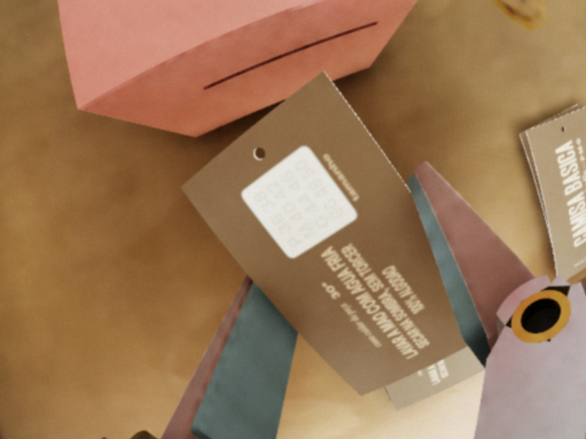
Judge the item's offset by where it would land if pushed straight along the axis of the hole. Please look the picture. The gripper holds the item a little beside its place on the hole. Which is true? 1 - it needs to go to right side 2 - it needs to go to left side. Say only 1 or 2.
1
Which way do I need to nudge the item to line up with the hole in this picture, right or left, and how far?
Right, 18.9 mm
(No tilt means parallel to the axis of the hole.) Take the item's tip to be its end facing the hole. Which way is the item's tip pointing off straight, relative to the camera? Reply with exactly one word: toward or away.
toward
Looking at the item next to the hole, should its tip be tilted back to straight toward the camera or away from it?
Its tip should be tilted back away from the camera.
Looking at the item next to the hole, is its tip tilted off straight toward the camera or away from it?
Its tip is tilted off toward the camera.
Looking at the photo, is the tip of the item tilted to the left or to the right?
To the left.
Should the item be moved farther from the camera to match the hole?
Yes
